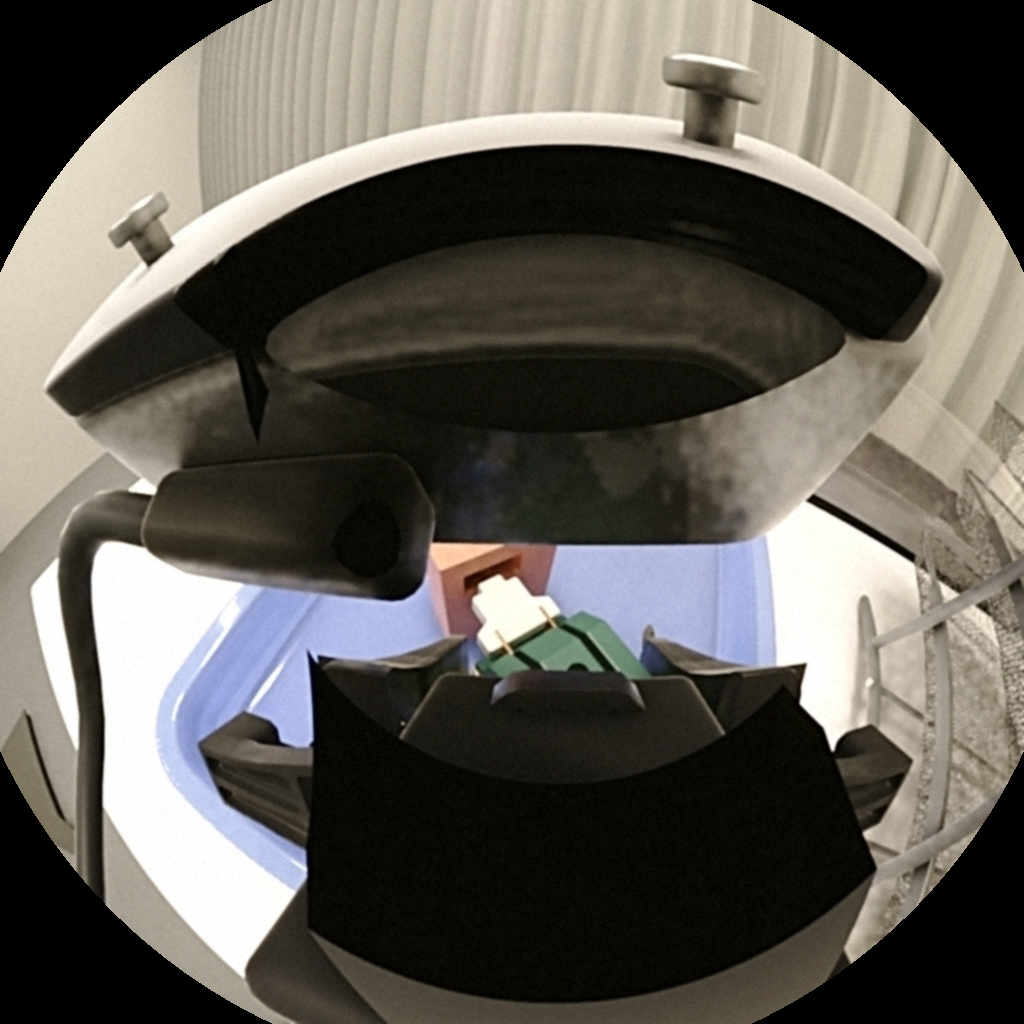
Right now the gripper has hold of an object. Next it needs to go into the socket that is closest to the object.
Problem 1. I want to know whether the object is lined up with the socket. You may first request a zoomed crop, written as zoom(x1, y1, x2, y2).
zoom(410, 550, 580, 720)
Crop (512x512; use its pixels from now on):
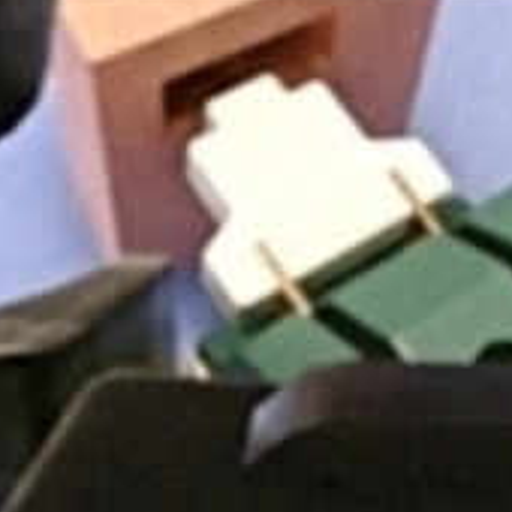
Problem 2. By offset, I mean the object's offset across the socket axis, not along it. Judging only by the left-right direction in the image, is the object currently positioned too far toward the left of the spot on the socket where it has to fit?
Yes
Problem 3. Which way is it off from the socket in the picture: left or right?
Left
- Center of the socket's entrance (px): (250, 75)
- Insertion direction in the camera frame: [-0.50, -0.65, 0.57]
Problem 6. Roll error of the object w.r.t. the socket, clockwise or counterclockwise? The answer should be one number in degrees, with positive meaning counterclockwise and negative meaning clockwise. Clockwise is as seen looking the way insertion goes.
-2
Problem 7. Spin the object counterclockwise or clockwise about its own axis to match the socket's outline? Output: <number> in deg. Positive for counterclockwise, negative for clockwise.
2
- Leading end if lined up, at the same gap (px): (259, 88)
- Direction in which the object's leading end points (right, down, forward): [-0.55, -0.66, 0.51]
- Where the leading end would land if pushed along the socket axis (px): (227, 89)
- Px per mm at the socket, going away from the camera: 3.7
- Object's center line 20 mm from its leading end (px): (321, 221)
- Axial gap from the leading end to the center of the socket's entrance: 2.5 mm
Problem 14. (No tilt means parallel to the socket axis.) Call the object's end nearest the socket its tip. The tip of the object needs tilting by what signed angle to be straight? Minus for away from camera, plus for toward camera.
-4°
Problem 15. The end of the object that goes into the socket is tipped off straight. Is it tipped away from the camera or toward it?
toward
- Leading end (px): (236, 103)
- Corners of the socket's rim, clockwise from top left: (160, 82), (338, 8), (330, 68), (164, 139)
